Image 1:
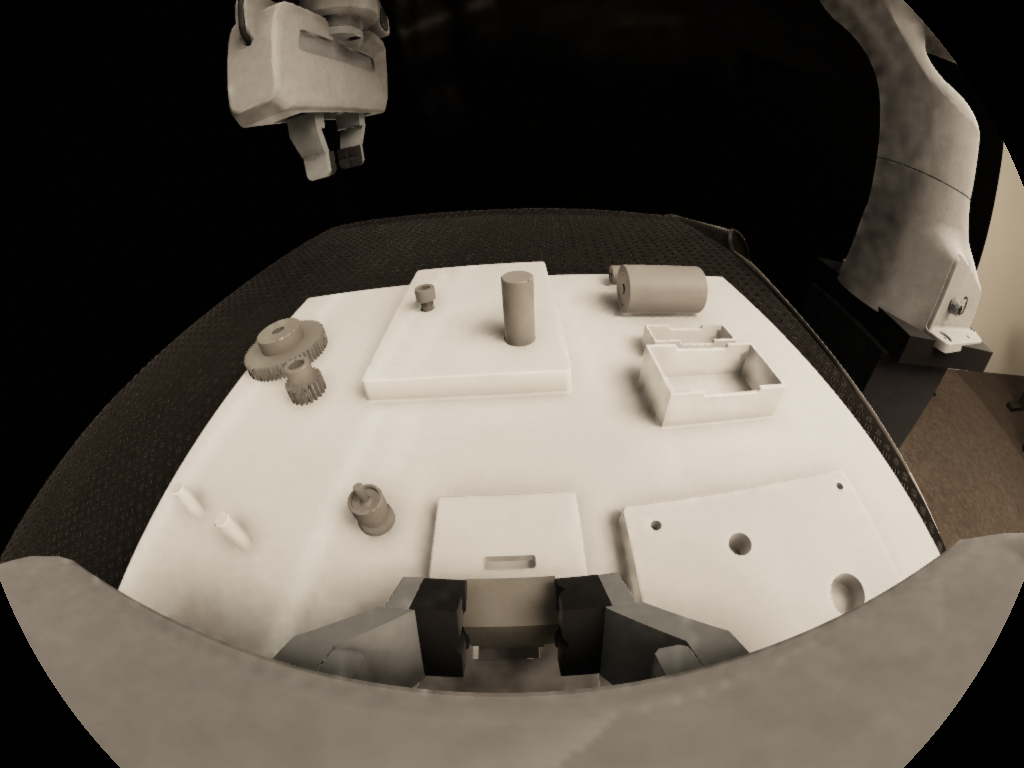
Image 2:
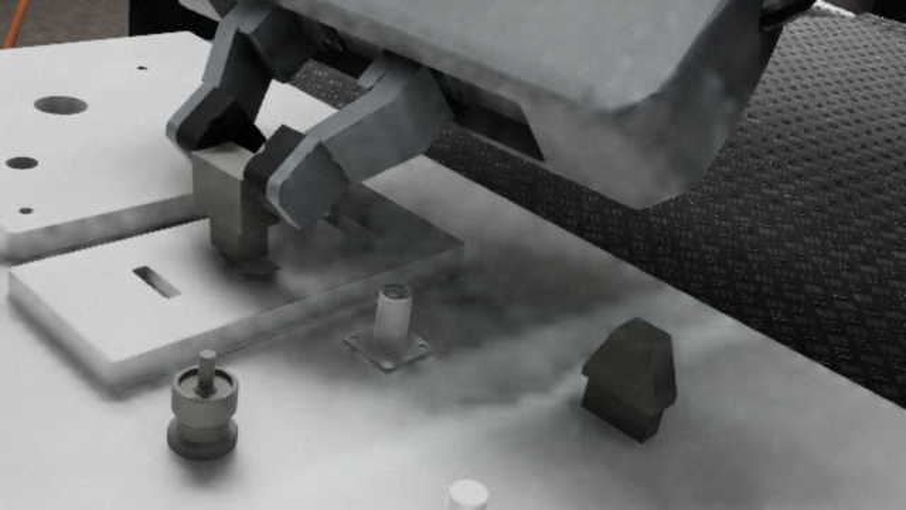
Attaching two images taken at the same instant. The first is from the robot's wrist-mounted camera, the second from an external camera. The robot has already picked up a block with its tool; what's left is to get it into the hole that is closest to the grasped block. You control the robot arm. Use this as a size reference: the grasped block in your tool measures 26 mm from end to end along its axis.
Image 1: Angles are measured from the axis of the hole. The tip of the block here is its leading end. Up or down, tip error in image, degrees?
Down 4°
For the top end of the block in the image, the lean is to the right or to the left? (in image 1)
right
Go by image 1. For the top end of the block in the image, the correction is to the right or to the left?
left
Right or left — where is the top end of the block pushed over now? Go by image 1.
It is pushed over to the right.
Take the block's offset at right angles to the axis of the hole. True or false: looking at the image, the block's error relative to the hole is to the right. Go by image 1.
True
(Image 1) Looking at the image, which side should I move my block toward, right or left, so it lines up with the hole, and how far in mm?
Left, 2.1 mm
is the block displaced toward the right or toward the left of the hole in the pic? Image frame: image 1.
toward the right
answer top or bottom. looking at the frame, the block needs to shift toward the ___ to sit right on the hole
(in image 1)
bottom
